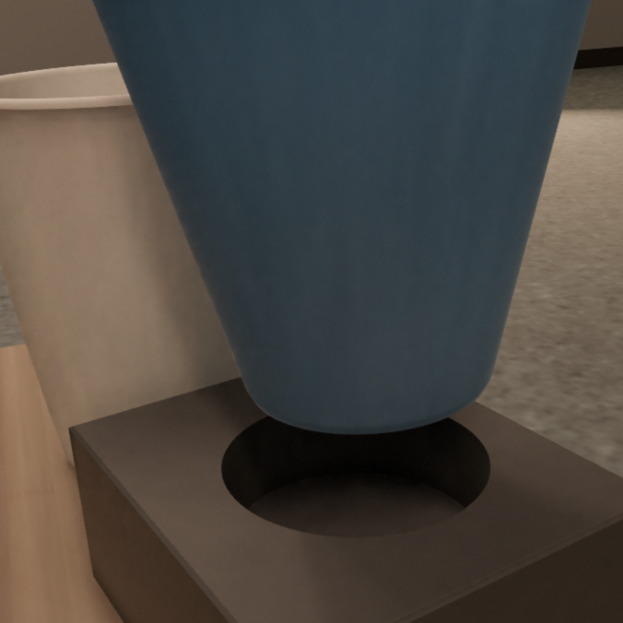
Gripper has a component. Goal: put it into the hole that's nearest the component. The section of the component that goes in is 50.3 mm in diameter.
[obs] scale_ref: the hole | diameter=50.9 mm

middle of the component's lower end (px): (367, 382)
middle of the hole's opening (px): (353, 458)
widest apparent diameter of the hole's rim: 269 px
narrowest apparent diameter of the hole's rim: 138 px
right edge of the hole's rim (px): (489, 457)
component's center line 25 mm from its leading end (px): (358, 244)
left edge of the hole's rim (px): (222, 459)
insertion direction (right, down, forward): [0.05, 0.92, 0.40]
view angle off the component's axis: 65°
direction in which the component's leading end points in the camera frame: [0.10, 0.91, 0.39]
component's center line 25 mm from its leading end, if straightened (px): (365, 244)
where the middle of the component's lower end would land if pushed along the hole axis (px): (368, 476)
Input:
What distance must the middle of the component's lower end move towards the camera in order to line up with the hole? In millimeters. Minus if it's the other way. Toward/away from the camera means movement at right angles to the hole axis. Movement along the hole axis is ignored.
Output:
-6.6
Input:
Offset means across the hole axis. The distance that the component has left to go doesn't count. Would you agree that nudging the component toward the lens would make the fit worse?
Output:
Yes
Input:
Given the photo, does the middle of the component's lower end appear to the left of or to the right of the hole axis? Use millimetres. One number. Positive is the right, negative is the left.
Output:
2.7
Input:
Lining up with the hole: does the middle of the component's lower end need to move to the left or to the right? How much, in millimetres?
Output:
2.7 mm left
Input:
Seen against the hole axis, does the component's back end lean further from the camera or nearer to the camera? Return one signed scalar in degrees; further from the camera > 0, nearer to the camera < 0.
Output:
0
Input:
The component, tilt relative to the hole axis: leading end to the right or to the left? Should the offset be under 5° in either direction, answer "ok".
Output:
ok
